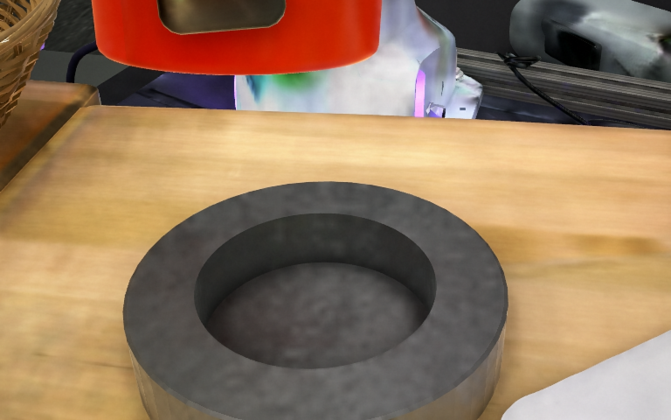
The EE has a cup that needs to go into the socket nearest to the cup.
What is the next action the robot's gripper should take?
Swing the cup's rear end 4° left and 14° closer to the camera, pivoting on its lower end. Shift the cup 1.33 cm right and 0.40 cm farther from the camera. Then push it straight in.
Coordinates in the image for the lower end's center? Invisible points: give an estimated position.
(240, 50)
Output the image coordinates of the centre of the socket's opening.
(315, 282)
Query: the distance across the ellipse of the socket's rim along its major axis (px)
242 px
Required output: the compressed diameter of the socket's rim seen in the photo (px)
155 px
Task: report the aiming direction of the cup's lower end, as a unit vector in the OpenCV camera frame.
[-0.02, 0.94, 0.34]
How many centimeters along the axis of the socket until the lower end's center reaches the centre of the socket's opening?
6.92 cm
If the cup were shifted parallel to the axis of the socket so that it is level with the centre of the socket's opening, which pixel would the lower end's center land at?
(265, 296)
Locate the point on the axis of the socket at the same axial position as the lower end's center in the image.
(300, 38)
